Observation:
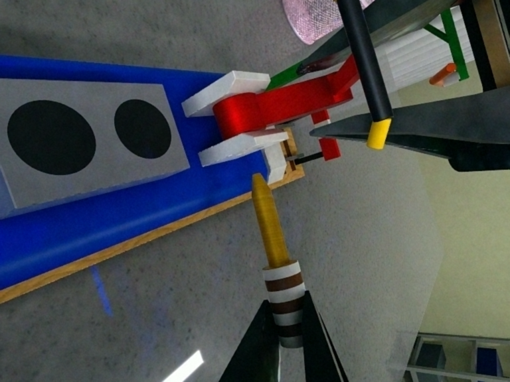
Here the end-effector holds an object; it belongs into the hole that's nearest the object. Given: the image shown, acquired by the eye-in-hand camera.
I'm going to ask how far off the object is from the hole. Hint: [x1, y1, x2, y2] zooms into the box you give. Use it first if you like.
[160, 110, 320, 270]
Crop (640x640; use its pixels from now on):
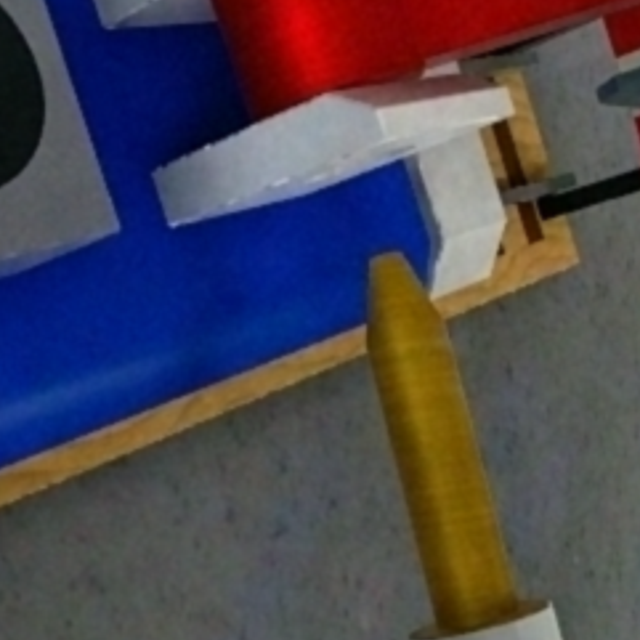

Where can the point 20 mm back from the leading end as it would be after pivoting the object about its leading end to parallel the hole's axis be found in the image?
[444, 451]

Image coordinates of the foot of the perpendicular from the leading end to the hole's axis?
[389, 254]

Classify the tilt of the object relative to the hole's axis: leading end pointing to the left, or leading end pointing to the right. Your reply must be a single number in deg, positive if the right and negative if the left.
+2

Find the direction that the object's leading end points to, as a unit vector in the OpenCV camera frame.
[-0.25, -0.96, 0.12]

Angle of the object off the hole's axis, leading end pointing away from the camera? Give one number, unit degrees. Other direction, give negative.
+11

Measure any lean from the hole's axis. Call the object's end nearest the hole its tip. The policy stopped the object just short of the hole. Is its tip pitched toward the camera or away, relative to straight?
Its tip is pitched away from the camera.

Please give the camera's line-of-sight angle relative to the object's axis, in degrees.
80

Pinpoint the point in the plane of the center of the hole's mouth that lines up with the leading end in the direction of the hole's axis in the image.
[356, 162]

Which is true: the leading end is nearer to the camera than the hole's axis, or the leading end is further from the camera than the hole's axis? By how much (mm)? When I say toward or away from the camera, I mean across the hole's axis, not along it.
Can't tell exactly from this view: probably between 18 mm nearer and 0 mm. A closer look or another angle would help.

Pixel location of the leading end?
[385, 256]

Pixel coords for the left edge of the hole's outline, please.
[311, 177]

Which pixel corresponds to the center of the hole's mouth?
[361, 162]
